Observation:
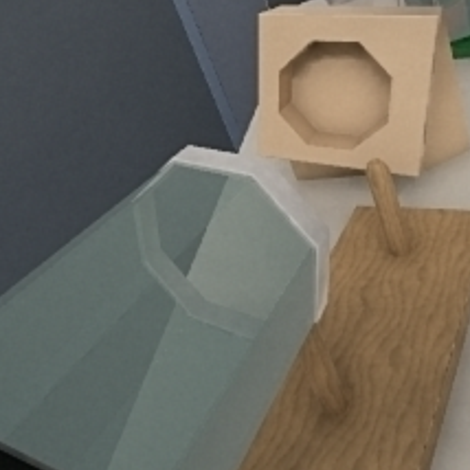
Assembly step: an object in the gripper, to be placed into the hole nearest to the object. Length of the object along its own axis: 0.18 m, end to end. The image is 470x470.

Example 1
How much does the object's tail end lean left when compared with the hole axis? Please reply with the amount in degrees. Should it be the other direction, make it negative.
4.9
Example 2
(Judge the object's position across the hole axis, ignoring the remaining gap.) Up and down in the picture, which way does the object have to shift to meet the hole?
Up
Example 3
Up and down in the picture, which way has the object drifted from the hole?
Down
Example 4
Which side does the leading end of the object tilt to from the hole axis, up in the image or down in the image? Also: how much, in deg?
Up, 5.8°
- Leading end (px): (232, 239)
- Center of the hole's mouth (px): (331, 96)
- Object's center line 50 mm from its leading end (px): (162, 322)
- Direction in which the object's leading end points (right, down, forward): [0.52, -0.41, 0.75]
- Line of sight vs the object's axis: 44.9°
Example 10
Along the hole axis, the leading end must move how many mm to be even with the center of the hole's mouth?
Unclear at this size: about 187 to 228 mm. A closer look would settle it.
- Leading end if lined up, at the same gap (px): (218, 226)
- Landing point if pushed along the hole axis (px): (339, 103)
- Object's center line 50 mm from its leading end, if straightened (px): (173, 314)
